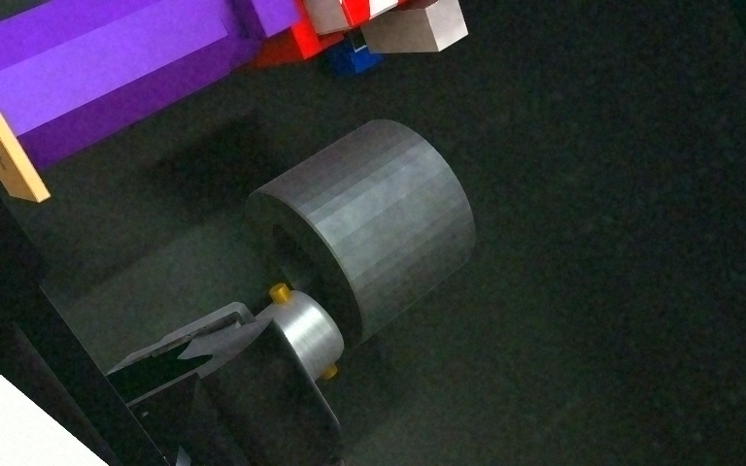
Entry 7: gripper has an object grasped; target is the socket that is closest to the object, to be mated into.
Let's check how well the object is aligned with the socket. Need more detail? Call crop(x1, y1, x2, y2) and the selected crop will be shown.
crop(240, 180, 510, 450)
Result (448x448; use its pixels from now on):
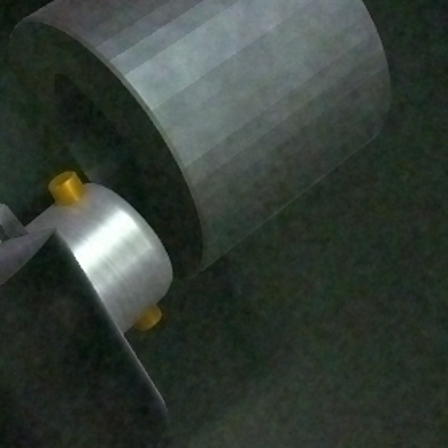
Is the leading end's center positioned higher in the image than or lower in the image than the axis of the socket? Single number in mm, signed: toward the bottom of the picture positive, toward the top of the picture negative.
11.7
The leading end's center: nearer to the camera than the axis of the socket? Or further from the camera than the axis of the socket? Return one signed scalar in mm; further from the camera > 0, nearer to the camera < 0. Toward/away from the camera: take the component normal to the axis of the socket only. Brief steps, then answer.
Leading end at [127, 234], socket at [100, 153]
Gap along the axis ≈ 9.1 mm
Pushed straight in, it lands at [176, 198]
Its miss has a component of 36.1 px nearer to the camera
Scale that way ≈ 2.55 px/mm
Offset = 36.1 / 2.55 = 14.2 mm
Answer: -14.2
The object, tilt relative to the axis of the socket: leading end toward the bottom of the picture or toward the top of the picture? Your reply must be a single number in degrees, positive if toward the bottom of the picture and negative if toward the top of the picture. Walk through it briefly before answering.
Leading end at [127, 234]
10 mm back along its center line: [74, 280]
If it were straight, that would be at [70, 275]
The difference has a component of 6.1 px toward the bottom of the picture
At about 7.43 px/mm, that's 6.1 / 7.43 = 0.8 mm
Its back end leans asin(0.8 / 10) = 5° that way, so its leading end points toward the top of the picture
Answer: -5
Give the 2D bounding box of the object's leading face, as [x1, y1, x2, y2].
[79, 179, 176, 287]
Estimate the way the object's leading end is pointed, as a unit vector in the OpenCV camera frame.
[0.68, -0.57, 0.46]
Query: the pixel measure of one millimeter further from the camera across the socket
2.4
